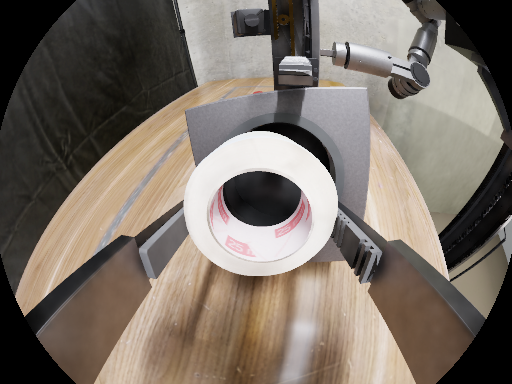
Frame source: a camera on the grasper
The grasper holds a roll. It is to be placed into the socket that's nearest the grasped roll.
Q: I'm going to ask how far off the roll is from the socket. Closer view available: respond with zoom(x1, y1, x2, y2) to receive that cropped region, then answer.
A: zoom(150, 90, 370, 310)
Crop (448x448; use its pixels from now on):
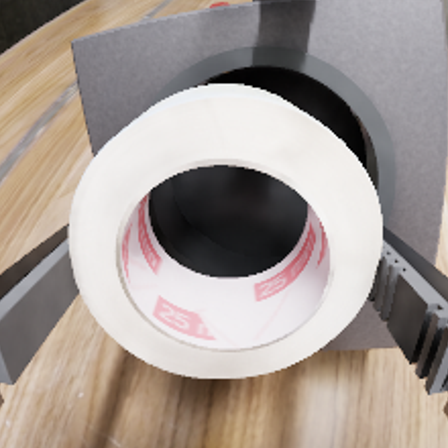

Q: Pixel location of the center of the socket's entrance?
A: (258, 188)

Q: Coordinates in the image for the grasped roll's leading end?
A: (223, 209)

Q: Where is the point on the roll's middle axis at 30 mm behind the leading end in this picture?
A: (221, 270)

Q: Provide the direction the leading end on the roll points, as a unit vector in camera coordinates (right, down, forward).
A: [0.03, -0.40, 0.92]

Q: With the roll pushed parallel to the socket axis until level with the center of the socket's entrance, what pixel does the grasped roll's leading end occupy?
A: (227, 199)

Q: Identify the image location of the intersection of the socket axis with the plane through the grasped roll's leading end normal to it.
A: (256, 197)

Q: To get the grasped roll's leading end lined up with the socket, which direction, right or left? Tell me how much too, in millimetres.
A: Right, 7 mm

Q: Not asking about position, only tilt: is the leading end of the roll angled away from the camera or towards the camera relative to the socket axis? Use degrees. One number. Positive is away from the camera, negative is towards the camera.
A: +3

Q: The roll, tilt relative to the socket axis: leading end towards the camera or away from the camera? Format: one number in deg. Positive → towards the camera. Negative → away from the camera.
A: -3

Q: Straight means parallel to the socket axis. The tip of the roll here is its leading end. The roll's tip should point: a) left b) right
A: b

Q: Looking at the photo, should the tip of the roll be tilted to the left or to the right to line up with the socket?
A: To the right.

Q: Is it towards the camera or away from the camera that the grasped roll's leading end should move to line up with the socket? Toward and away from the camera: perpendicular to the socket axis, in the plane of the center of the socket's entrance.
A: Towards

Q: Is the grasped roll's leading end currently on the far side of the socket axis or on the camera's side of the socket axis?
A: Far side
